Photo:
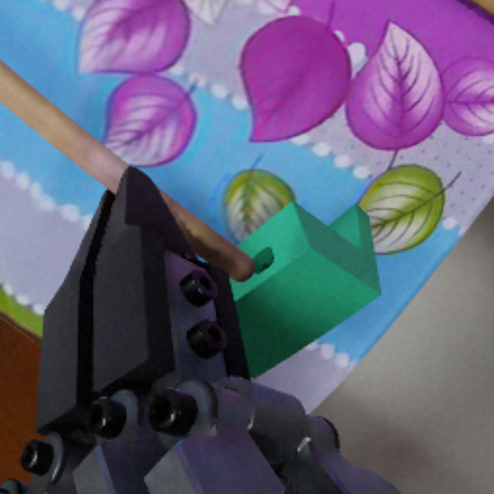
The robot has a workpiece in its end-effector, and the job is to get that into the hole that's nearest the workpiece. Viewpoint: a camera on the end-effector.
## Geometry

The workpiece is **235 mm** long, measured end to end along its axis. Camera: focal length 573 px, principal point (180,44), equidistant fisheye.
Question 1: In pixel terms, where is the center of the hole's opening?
(262,260)
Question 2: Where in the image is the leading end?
(250,274)
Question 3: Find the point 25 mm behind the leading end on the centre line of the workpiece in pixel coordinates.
(171,217)
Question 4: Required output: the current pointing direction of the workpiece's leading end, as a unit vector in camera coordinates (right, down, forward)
[0.75, 0.64, 0.13]
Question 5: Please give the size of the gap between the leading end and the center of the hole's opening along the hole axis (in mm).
12.7
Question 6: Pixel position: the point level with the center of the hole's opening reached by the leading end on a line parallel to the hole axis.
(283,293)
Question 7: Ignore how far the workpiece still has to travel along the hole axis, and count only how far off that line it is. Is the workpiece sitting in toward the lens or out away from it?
in
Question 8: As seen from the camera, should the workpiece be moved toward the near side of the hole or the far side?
far
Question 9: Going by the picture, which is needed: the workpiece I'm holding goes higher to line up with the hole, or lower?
higher
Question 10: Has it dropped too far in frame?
Yes
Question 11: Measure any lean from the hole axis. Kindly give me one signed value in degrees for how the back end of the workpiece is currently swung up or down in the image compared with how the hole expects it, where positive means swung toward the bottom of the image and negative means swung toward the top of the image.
-4°
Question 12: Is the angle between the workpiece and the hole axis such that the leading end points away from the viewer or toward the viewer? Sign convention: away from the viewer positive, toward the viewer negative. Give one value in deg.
-11
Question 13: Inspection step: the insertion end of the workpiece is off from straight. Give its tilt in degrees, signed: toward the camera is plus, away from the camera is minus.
11°
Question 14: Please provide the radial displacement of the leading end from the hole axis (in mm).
15.3
